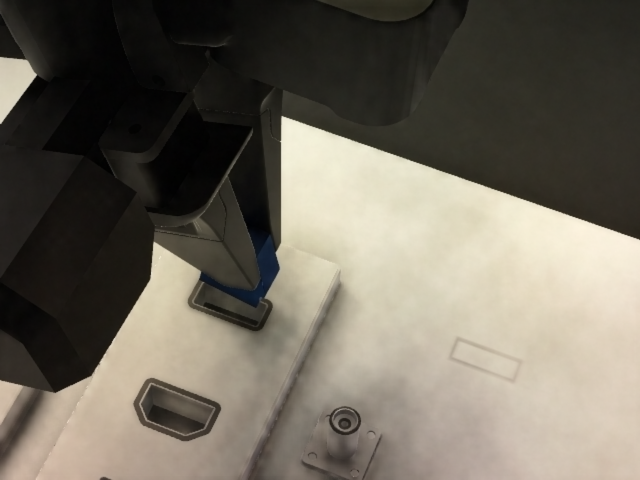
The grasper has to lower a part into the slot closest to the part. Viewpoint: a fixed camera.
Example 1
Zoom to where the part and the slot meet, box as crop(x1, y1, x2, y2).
crop(120, 210, 280, 370)
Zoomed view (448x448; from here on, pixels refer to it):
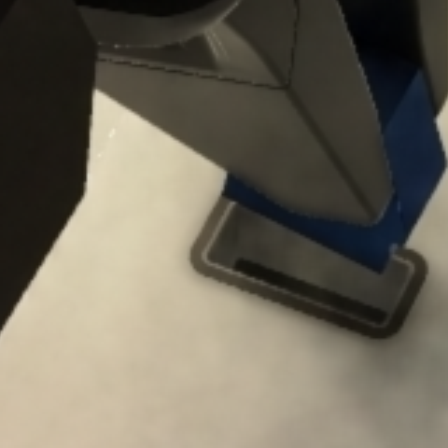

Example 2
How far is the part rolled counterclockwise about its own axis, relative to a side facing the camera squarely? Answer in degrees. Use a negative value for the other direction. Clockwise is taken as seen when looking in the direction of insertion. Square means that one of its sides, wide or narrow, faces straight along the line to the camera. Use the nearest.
-11

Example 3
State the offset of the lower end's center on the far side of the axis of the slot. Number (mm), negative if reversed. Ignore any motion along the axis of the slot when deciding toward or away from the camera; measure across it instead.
3.0

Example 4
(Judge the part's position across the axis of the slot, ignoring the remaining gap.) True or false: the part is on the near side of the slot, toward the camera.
False

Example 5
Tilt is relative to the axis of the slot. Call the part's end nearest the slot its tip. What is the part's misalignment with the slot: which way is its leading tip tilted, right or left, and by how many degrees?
Left, 9 degrees

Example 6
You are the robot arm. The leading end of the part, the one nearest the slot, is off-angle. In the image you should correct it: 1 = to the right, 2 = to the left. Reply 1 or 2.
1

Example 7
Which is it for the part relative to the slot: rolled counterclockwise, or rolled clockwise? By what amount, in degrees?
Clockwise, 2°
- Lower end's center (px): [315, 210]
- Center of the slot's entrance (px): [308, 262]
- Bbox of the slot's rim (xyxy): [205, 201, 412, 325]
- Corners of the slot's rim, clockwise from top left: [236, 201], [412, 266], [382, 325], [205, 259]
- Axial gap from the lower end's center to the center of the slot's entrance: 5.2 mm
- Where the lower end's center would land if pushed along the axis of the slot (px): [315, 237]
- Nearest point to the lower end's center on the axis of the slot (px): [308, 235]
